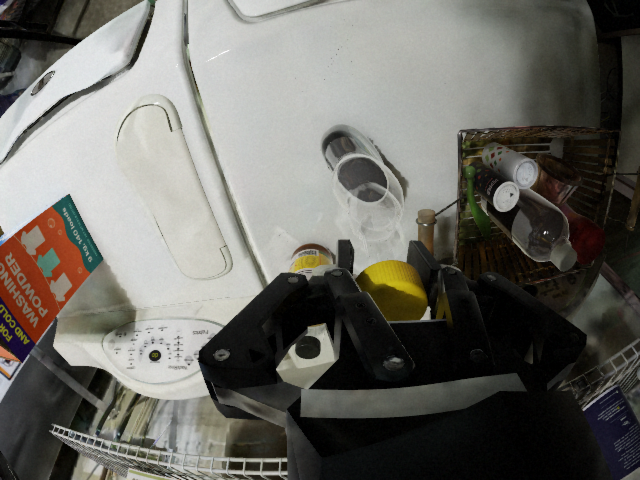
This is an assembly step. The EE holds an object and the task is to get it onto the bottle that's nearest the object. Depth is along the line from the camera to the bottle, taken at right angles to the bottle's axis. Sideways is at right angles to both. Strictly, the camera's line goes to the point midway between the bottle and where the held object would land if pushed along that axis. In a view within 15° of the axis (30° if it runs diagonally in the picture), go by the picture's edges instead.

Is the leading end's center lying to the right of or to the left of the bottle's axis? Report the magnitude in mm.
Left, 7 mm
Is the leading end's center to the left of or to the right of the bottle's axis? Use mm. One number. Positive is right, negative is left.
-7
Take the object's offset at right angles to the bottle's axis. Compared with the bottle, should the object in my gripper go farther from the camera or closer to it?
It should go farther from the camera.
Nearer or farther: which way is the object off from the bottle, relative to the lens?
Nearer
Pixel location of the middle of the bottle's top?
(385, 245)
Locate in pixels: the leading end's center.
(386, 288)
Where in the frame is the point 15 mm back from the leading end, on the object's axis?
(392, 309)
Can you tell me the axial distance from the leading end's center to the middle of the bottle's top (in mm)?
47 mm
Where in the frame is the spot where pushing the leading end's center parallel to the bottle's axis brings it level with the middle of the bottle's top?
(372, 239)
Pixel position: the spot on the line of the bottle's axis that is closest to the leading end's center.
(402, 294)
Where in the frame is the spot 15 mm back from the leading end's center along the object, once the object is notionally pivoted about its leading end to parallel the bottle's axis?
(392, 309)
